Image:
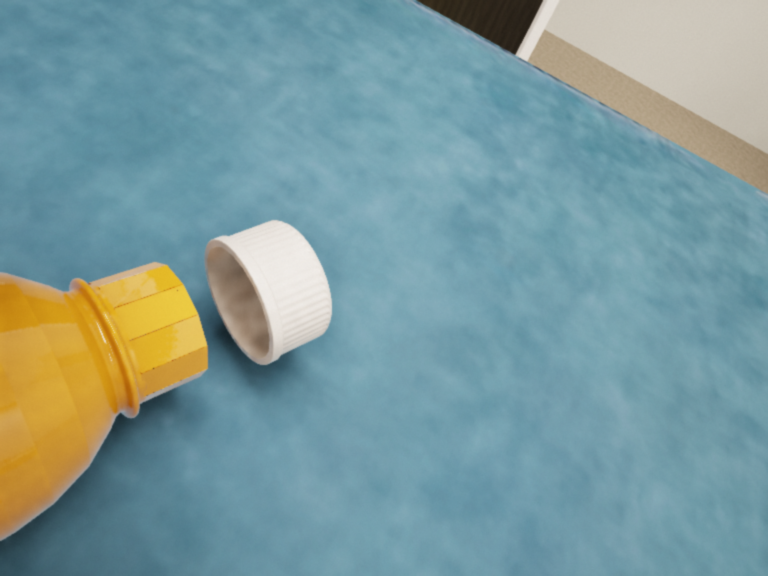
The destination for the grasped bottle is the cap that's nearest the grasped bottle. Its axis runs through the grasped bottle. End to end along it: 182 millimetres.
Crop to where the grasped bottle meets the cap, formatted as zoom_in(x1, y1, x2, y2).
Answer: zoom_in(0, 90, 360, 450)
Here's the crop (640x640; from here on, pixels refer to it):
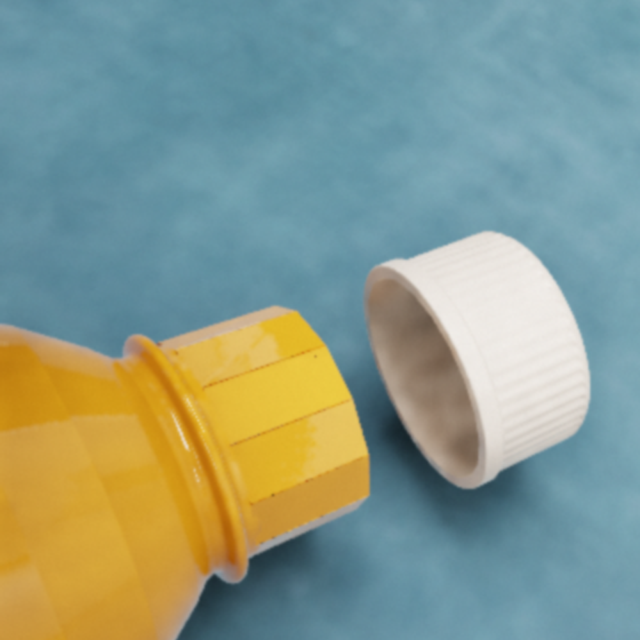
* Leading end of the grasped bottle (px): (316, 408)
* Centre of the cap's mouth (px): (421, 379)
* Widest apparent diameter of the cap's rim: 216 px
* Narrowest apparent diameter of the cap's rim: 73 px
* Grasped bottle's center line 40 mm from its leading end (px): (51, 511)
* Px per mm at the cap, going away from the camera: 2.0
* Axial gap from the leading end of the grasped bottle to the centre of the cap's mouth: 18 mm
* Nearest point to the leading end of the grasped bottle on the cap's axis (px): (324, 421)
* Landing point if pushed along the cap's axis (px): (413, 367)
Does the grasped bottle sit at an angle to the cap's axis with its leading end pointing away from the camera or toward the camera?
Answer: Away
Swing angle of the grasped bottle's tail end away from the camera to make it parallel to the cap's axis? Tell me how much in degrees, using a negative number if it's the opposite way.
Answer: 4
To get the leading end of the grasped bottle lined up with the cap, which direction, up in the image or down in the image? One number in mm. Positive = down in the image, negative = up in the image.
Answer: 2
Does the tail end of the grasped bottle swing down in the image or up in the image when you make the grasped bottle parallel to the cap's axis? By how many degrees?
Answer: Down, 1°
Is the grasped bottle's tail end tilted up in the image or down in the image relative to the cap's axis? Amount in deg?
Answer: Up, 1°
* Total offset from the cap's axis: 3 mm
